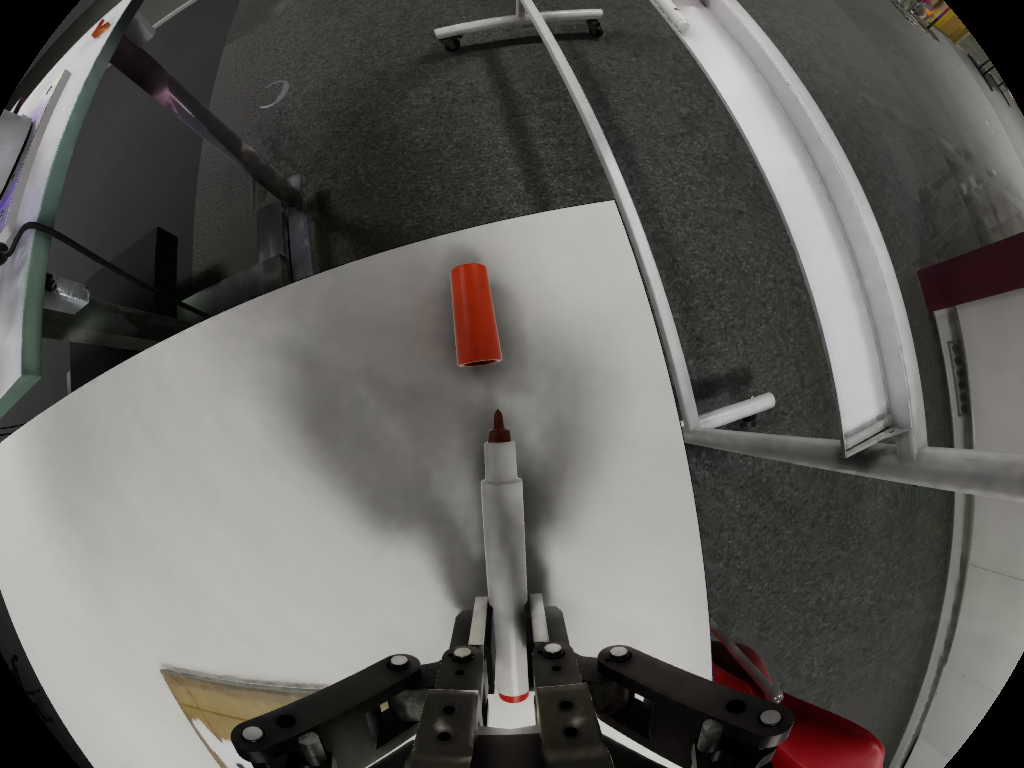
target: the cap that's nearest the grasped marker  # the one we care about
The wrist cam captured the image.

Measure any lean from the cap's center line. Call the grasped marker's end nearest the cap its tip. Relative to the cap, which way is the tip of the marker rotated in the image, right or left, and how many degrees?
Right, 5 degrees

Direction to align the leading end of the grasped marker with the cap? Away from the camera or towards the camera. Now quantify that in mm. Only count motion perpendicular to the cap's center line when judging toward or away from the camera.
Unclear from this view: probably between 10 mm towards and 4 mm away. A closer look or another angle would help.

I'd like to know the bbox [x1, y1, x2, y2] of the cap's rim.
[463, 360, 496, 366]

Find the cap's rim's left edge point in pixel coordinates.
(463, 365)

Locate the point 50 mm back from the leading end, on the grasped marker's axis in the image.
(504, 542)

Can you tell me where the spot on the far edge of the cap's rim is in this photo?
(480, 365)
